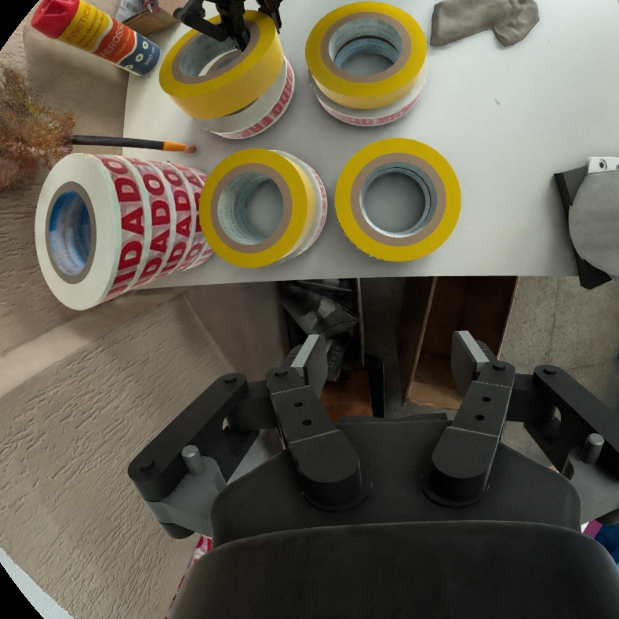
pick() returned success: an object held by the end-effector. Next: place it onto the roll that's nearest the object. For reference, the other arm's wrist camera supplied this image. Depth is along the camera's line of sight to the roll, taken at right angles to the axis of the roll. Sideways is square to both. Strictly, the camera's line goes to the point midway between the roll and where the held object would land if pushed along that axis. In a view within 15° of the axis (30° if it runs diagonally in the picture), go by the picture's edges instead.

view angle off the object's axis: 49.6°
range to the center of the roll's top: 44.7 cm

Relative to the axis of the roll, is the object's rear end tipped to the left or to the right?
right

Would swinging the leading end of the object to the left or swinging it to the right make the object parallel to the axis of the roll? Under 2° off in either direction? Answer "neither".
right
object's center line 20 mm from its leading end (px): (221,61)
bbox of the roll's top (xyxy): [187, 35, 285, 132]
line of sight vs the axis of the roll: 35.2°
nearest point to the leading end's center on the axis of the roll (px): (215,66)

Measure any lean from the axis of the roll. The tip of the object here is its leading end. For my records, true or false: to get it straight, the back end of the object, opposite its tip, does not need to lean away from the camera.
True

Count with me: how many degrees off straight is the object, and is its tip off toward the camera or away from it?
11.0 degrees, toward the camera.
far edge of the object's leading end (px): (200,54)
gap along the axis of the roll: 50 mm

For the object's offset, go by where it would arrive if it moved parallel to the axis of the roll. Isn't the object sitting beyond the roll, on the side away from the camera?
No

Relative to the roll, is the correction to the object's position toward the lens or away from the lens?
Away from the lens
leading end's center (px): (227,72)
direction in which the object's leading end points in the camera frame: [-0.06, 0.02, 1.00]
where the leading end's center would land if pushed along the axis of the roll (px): (244,86)

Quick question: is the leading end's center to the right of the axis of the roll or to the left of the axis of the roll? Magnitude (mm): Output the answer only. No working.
4 mm right
